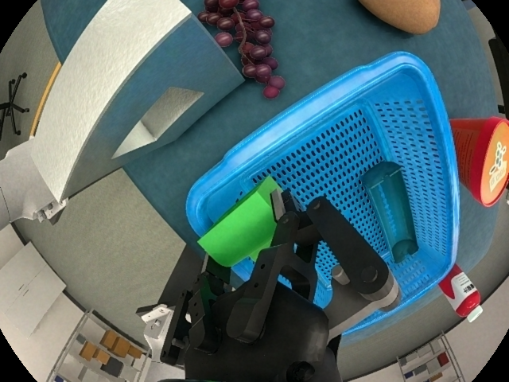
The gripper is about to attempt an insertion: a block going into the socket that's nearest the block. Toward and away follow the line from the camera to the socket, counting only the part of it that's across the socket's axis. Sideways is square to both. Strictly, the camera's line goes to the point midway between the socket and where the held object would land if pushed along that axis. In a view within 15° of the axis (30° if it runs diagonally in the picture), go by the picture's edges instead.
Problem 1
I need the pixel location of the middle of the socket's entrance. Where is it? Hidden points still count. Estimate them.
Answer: [160, 120]
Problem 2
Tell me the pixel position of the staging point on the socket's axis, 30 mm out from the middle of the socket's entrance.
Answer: [185, 151]
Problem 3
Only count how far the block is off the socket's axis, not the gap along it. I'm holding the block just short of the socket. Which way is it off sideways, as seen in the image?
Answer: Right.
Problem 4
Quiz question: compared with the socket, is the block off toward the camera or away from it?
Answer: Away from it
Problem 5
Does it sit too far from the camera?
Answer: Yes.
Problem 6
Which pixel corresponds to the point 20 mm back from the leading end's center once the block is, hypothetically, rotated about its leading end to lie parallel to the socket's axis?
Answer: [251, 221]
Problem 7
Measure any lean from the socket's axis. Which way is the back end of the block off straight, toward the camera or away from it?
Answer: Toward the camera, by 14°.
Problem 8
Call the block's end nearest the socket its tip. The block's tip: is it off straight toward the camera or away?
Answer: Away, by 14°.
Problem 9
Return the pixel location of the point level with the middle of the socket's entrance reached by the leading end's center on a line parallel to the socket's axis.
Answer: [166, 121]
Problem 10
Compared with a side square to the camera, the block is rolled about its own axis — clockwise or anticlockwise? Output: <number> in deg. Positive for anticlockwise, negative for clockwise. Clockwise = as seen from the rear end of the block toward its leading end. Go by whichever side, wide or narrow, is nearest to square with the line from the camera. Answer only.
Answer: 24
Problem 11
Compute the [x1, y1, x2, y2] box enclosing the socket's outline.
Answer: [109, 86, 205, 160]
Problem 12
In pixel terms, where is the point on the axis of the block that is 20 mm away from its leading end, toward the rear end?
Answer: [252, 222]
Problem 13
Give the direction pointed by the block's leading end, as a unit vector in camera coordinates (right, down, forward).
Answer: [-0.66, -0.75, -0.06]
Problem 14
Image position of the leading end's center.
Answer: [236, 205]
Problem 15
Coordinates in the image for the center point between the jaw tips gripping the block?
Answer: [249, 225]
